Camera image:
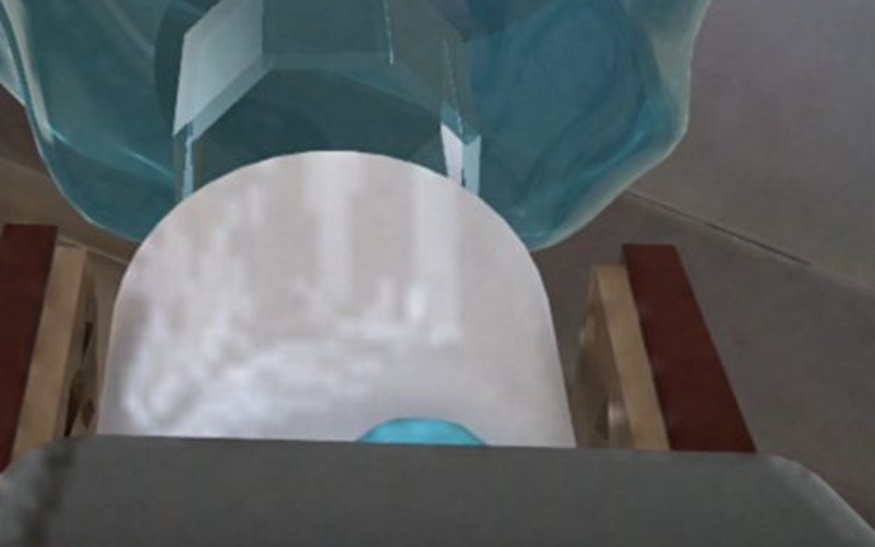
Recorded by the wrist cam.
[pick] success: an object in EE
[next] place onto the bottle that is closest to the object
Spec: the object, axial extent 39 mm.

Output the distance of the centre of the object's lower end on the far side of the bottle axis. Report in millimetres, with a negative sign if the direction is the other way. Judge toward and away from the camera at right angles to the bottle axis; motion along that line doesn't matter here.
2.1
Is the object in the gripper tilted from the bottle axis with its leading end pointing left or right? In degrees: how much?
0°
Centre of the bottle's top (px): (326, 192)
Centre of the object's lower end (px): (332, 347)
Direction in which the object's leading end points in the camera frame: [-0.02, -0.47, 0.88]
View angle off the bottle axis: 28°
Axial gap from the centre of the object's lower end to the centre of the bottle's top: 19.4 mm
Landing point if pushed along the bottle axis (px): (326, 216)
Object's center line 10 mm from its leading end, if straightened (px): (335, 428)
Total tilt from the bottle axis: 1°
